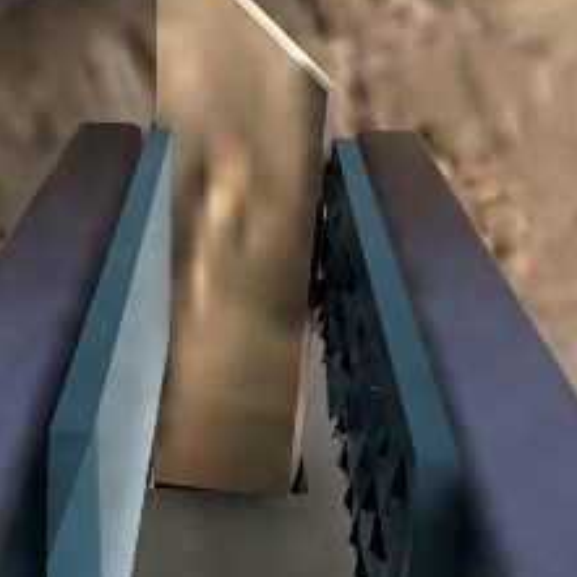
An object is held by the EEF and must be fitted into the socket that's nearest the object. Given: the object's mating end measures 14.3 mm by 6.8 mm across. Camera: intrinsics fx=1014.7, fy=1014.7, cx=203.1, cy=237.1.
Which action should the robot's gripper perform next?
Twist the object 13 deg counterclockwise, as seen from its tail end. Move the object 3.5 mm away from the camera. Then slide it straight in.

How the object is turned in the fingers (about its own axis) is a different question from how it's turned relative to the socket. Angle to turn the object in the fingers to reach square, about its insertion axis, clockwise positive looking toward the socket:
-11°

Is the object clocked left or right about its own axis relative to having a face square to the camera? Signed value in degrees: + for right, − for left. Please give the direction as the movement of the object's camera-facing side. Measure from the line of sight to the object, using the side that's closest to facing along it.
-11

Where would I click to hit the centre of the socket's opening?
(228, 471)

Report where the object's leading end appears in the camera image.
(226, 476)

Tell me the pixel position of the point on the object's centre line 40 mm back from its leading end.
(245, 77)

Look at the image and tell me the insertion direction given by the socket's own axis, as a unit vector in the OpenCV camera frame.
[-0.03, 0.97, 0.24]

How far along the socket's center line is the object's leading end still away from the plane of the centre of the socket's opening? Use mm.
1.3 mm

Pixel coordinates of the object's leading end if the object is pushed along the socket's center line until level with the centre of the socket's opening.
(226, 487)

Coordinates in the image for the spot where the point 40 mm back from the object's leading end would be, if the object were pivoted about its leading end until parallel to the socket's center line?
(243, 77)
